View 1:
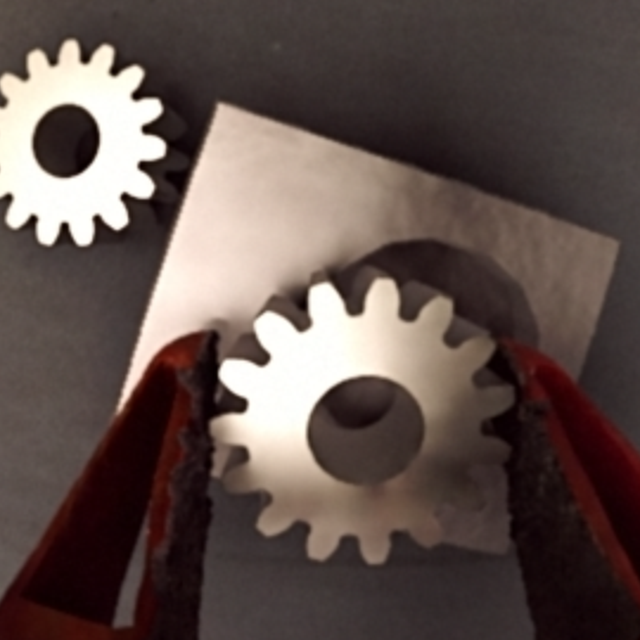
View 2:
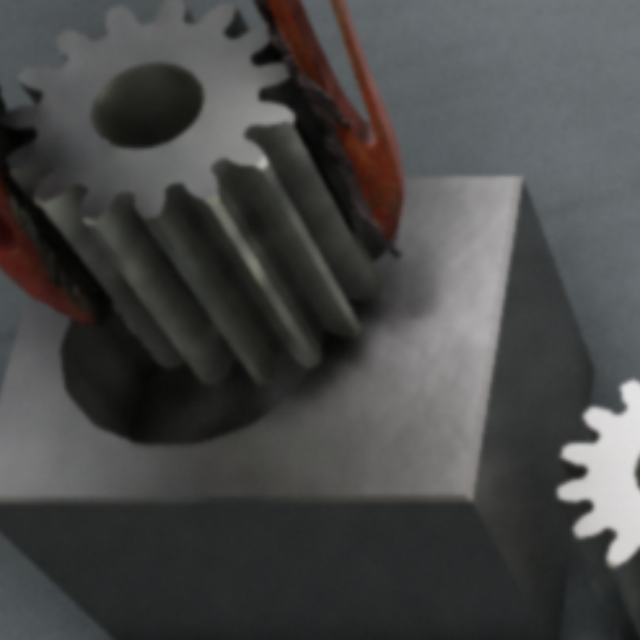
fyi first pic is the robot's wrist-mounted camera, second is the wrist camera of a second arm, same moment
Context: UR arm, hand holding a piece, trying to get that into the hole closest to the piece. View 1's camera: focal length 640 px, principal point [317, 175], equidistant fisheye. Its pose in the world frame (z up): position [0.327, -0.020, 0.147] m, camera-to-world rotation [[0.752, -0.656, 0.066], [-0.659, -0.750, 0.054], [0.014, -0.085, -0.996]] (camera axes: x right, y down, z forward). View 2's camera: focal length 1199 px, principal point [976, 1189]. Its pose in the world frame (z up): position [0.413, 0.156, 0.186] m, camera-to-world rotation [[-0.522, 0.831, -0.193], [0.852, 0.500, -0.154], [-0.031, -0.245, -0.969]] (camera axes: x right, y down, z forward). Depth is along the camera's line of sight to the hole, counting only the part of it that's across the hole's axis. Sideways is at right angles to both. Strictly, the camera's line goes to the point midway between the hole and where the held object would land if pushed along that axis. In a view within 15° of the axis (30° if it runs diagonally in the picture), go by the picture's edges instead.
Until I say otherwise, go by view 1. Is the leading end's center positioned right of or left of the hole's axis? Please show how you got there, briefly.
Leading end at [352, 387], hole at [424, 359]
Gap along the axis ≈ 2.5 mm
Pushed straight in, it lands at [351, 384]
Its miss has a component of 72.7 px left
Scale that way ≈ 5.65 px/mm
Offset = 72.7 / 5.65 = 12.9 mm
Answer: left
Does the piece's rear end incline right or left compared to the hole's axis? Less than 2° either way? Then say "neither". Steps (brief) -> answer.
Leading end at [352, 387]
20 mm back along its center line: [362, 420]
If it were straight, that would be at [362, 421]
The difference has a component of 0.1 px right
At about 7.07 px/mm, that's 0.1 / 7.07 = 0.0 mm
Its rear end leans asin(0.0 / 20) = 0° that way
Answer: neither
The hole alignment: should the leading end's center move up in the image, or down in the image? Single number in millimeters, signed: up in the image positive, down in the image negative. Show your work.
Leading end at [352, 387], hole at [424, 359]
Gap along the axis ≈ 2.5 mm
Pushed straight in, it lands at [351, 384]
Its miss has a component of 22.6 px down in the image
Scale that way ≈ 5.47 px/mm
Offset = 22.6 / 5.47 = 4.1 mm
Answer: 4.1
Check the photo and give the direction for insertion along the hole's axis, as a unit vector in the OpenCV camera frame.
[-0.01, 0.08, 1.00]
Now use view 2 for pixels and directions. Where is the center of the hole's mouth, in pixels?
[193, 336]
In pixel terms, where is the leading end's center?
[258, 281]
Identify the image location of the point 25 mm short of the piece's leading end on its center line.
[149, 108]
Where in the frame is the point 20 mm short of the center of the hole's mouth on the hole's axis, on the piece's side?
[102, 207]
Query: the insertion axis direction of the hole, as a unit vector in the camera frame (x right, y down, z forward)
[0.03, 0.25, 0.97]
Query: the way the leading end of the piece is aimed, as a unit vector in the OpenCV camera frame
[0.03, 0.24, 0.97]
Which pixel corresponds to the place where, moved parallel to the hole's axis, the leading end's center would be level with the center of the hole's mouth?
[267, 296]
